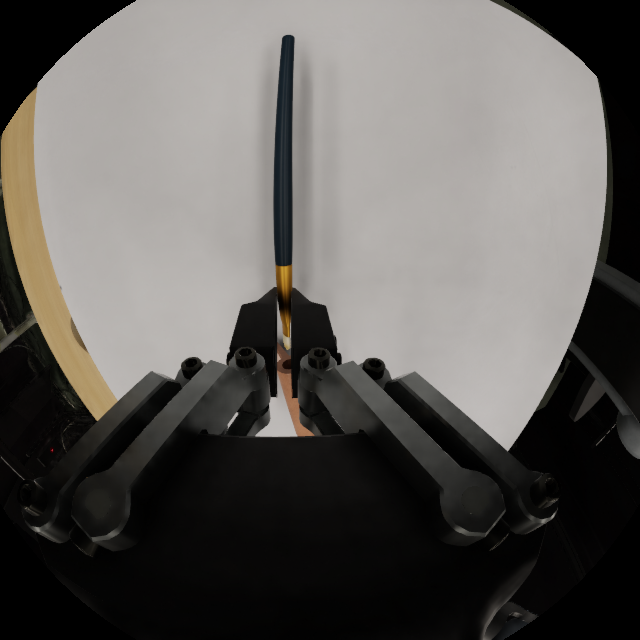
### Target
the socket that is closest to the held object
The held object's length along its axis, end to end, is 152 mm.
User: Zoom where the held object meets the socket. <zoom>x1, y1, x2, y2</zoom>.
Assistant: <zoom>250, 270, 350, 370</zoom>
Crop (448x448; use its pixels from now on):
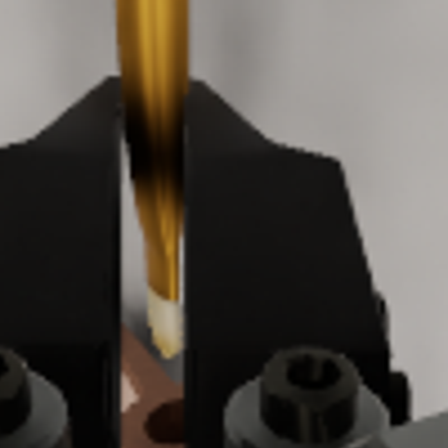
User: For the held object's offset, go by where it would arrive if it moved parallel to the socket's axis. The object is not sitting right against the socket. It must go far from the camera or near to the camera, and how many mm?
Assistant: Near to the camera, by 1.8 mm.
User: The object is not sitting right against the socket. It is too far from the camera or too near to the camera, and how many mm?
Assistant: Too far from the camera, by 1.8 mm.
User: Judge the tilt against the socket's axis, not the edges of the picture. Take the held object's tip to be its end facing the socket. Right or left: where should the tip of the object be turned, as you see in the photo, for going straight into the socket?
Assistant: right
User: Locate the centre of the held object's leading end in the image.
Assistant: (166, 355)
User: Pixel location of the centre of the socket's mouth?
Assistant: (179, 421)
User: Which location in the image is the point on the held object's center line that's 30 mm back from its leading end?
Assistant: (155, 107)
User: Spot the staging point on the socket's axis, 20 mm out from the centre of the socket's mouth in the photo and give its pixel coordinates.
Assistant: (145, 276)
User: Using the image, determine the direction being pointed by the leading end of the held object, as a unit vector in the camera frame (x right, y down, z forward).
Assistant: [-0.02, 0.89, 0.46]
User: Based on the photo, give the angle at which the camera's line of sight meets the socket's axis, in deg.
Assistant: 52°
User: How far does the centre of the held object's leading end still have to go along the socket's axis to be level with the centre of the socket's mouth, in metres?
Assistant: 0.0083 m
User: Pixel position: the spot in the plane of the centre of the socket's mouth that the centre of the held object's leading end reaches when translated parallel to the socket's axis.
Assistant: (180, 412)
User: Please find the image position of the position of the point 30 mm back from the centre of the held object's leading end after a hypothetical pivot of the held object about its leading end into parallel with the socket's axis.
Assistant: (112, 114)
